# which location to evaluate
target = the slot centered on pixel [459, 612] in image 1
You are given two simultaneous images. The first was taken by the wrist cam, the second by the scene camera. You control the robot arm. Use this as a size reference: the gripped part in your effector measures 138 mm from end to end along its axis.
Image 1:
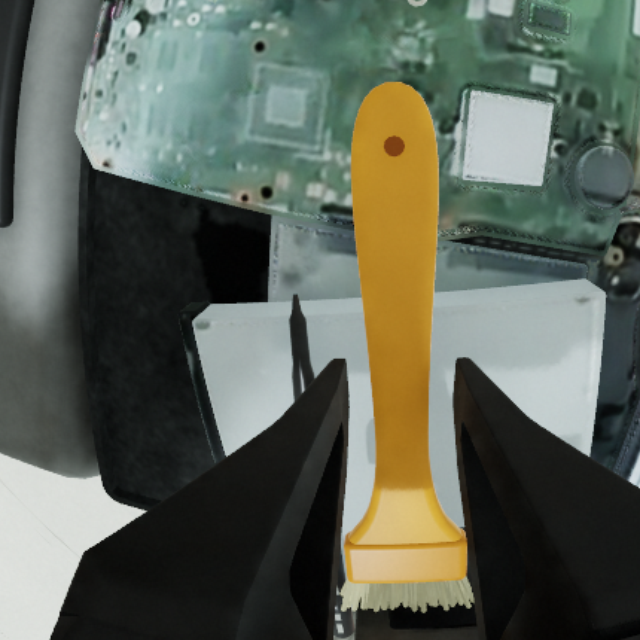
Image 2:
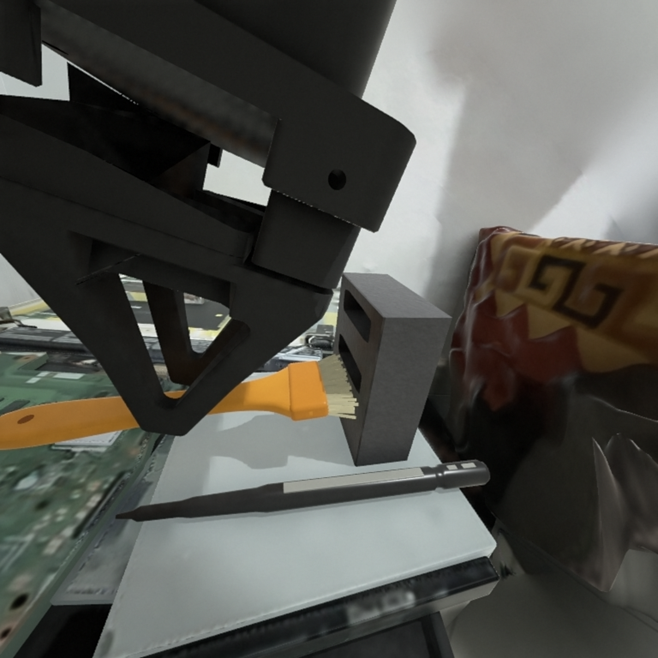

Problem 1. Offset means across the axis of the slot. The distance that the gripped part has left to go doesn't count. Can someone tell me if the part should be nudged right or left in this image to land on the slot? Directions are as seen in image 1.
It should be nudged right.
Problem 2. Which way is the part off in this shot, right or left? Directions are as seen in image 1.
It's off to the left.
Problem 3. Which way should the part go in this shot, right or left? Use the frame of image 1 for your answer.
It should go right.
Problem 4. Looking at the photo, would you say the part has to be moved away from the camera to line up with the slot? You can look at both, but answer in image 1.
No
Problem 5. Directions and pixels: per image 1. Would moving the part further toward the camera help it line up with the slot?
Yes
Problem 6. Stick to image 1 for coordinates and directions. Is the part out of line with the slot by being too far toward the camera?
No
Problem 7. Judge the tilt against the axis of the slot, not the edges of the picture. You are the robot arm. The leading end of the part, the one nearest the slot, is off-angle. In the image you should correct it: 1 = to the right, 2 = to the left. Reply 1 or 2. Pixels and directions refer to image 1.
1
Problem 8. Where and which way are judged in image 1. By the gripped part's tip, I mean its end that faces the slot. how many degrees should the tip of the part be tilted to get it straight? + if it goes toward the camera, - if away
-7°
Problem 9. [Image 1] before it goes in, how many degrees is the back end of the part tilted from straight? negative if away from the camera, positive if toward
-7°
